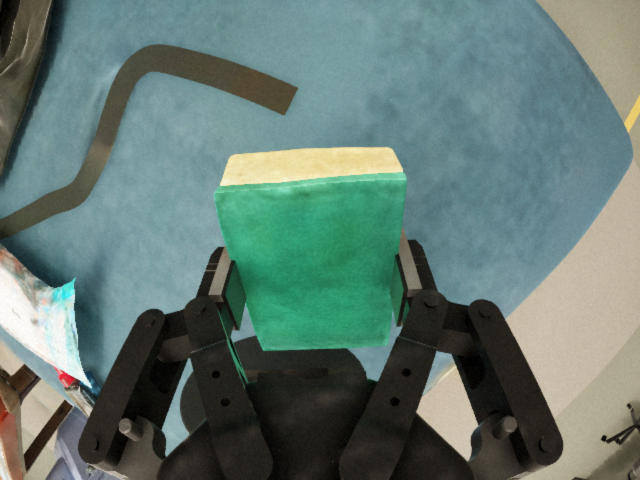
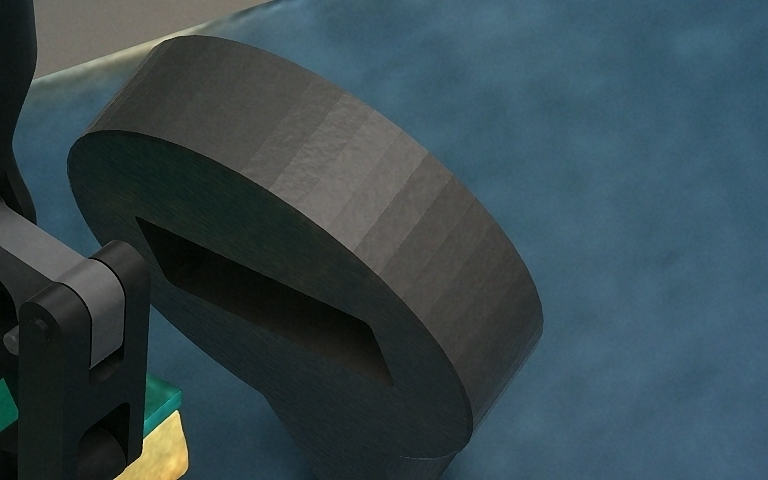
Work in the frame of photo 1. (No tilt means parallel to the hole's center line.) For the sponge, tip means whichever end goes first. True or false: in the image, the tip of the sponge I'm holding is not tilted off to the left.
True
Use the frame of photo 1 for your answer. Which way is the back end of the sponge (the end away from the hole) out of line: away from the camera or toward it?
Toward it
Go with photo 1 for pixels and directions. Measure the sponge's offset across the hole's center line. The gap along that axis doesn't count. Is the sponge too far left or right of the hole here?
right
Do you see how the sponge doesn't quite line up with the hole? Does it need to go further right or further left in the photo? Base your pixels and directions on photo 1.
It needs to go further left.
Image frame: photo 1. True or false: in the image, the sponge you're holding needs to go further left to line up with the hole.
True
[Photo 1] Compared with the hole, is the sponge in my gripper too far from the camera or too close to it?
It's too far from the camera.
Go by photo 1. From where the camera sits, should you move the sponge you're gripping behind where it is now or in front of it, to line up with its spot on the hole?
In front
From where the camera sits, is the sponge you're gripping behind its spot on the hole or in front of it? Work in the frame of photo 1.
Behind
